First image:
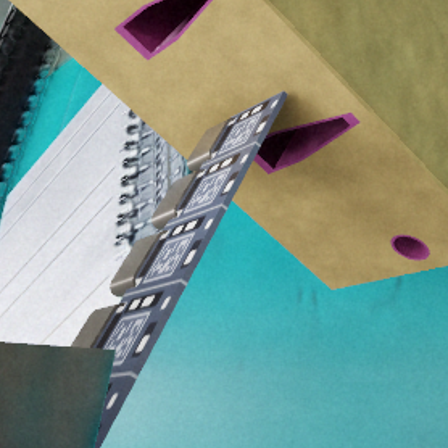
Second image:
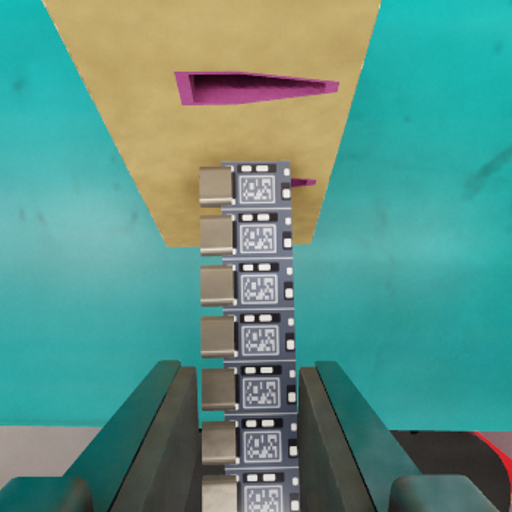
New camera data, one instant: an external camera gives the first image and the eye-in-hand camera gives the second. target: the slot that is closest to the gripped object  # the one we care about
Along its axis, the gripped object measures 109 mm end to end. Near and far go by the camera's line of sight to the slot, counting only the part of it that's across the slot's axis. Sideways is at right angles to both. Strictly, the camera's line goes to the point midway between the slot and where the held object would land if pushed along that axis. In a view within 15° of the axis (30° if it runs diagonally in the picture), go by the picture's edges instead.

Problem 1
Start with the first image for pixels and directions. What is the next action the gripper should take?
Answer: Tilt the gripped object's back end 4° left, pivoting on its leading end. Move the gripped object 10 mm right. Then push it straight in.
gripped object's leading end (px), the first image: (250, 110)
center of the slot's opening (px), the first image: (301, 140)
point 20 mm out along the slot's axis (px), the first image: (245, 238)
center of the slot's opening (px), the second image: (258, 183)
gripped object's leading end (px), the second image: (245, 162)
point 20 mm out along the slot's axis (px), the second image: (260, 262)
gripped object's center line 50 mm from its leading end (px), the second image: (252, 392)
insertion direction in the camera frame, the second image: [-0.03, -0.99, 0.16]
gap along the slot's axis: 1 mm
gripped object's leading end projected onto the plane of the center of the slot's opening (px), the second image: (245, 159)
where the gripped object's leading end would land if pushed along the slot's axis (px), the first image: (252, 107)
